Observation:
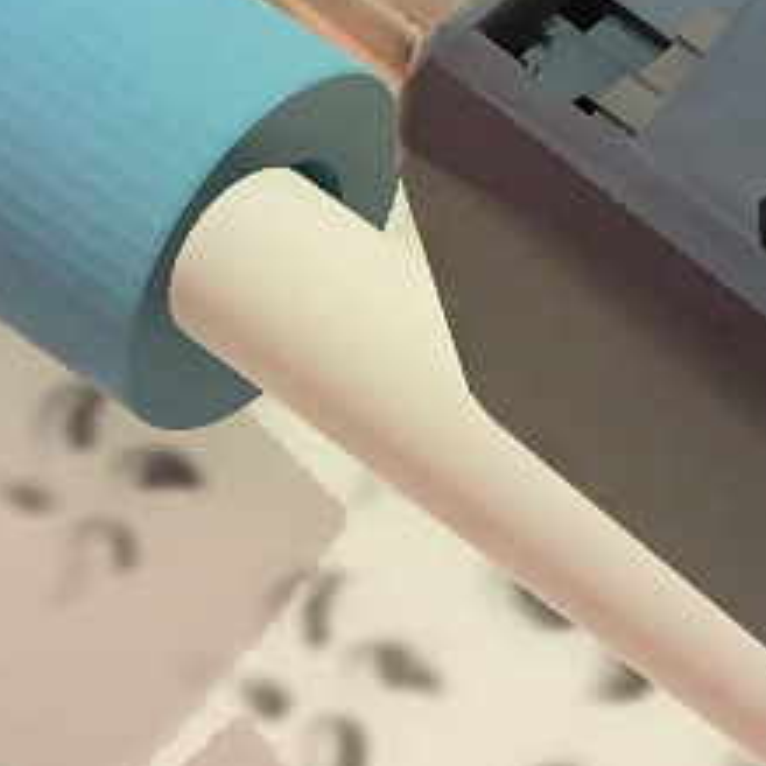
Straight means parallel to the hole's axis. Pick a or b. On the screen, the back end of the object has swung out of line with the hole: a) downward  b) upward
a

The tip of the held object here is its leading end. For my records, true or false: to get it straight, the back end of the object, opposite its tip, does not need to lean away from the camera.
False

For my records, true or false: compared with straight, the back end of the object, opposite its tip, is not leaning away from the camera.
True

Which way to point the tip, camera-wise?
Toward the camera.

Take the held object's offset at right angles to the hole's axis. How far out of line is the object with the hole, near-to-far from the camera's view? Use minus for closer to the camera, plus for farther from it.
-9 mm

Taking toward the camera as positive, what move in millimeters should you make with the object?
-9 mm

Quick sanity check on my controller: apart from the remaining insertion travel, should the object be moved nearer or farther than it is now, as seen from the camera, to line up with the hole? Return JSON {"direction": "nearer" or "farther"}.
{"direction": "farther"}
